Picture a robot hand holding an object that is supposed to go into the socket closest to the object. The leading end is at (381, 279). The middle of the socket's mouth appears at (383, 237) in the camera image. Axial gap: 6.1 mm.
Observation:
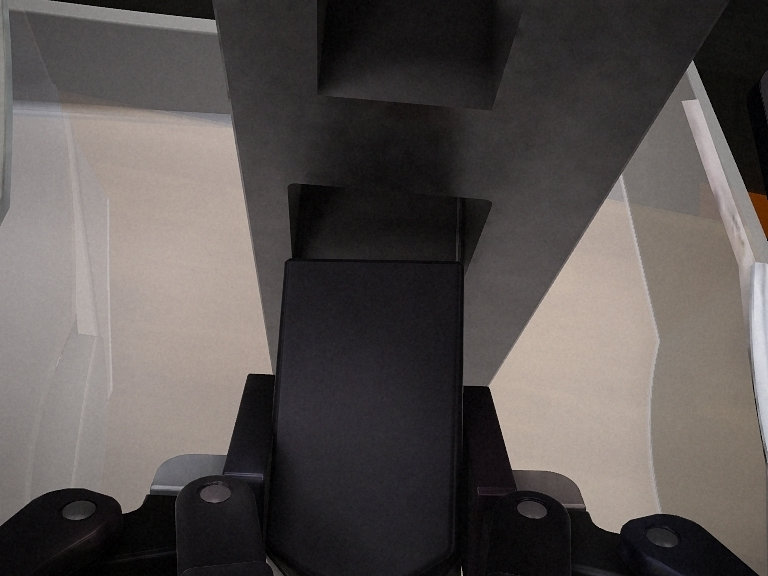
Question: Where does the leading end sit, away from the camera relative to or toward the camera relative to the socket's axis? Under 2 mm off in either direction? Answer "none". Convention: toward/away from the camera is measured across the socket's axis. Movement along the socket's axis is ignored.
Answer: Away
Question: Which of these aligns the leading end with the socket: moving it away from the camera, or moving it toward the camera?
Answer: Toward
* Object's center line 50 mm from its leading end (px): (370, 534)
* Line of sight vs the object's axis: 76°
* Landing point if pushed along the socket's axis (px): (383, 252)
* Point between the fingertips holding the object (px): (366, 423)
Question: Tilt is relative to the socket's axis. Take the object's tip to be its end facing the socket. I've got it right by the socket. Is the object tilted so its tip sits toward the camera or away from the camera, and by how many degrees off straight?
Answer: Tip toward the camera, 10°
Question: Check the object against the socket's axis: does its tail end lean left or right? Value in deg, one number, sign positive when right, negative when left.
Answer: 1
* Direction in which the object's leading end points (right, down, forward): [0.04, -0.97, 0.23]
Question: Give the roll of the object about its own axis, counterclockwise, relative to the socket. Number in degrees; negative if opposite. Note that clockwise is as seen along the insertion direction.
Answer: 9
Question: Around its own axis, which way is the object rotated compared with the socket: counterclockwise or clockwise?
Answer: Counterclockwise
